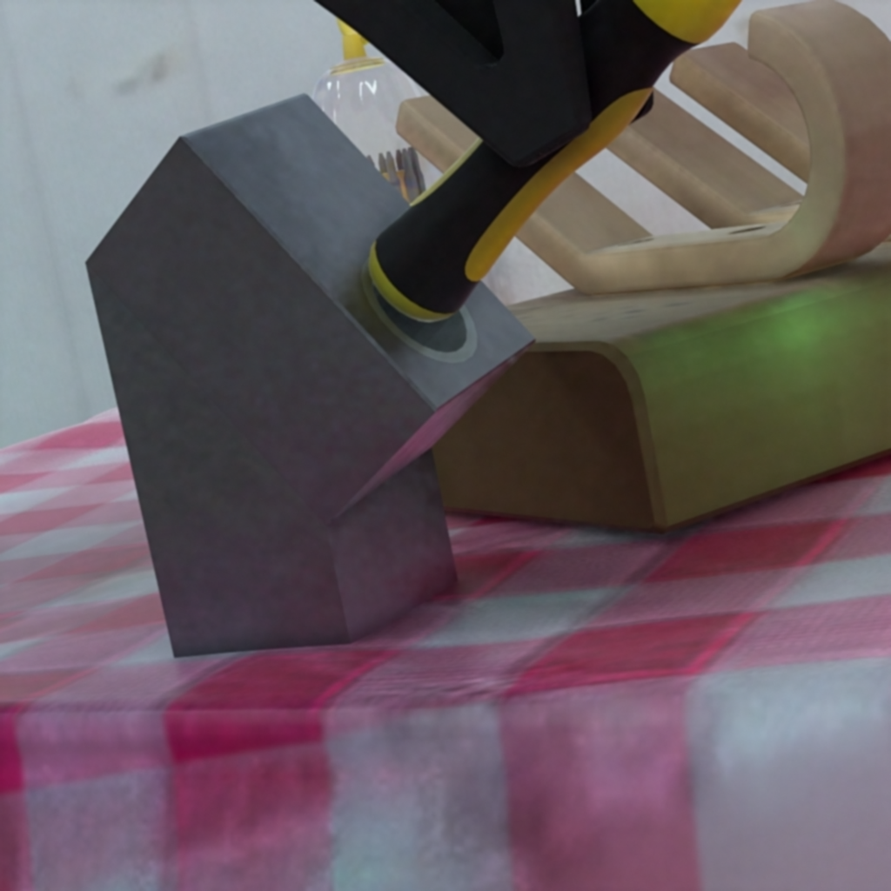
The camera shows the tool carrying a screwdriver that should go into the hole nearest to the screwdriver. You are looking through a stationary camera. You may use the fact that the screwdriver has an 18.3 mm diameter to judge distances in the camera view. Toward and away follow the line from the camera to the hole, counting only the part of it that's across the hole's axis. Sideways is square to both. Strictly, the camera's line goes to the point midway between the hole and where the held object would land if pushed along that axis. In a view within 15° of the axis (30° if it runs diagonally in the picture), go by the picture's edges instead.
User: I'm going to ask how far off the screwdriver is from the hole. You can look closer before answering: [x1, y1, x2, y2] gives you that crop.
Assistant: [170, 0, 690, 520]
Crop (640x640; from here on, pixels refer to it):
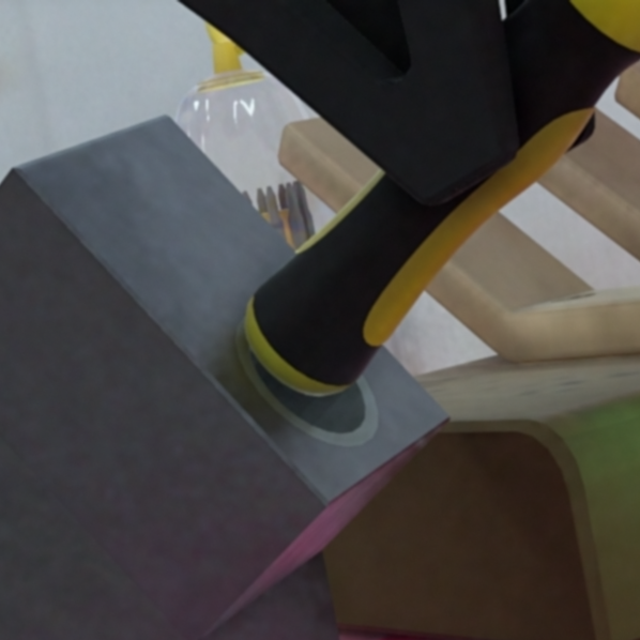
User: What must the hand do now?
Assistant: Swing the screwdriver's rear end 3° away from the camera, pivoting on its leading end. Shift the screwdriver 4.0 mm right. Then slide it straight in.
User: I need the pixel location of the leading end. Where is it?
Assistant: (287, 356)
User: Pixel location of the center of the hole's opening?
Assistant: (308, 377)
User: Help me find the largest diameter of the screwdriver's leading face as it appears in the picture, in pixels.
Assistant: 117 px
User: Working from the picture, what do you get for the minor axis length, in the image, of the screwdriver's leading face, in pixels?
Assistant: 65 px
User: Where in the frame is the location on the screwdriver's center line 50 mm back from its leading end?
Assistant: (510, 107)
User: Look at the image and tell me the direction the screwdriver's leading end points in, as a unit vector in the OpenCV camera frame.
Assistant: [-0.57, 0.57, 0.59]
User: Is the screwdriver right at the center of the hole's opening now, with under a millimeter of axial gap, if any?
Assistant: Yes
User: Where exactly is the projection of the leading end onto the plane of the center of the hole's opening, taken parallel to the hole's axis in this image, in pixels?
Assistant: (285, 358)
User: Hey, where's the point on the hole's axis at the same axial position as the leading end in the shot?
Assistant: (309, 375)
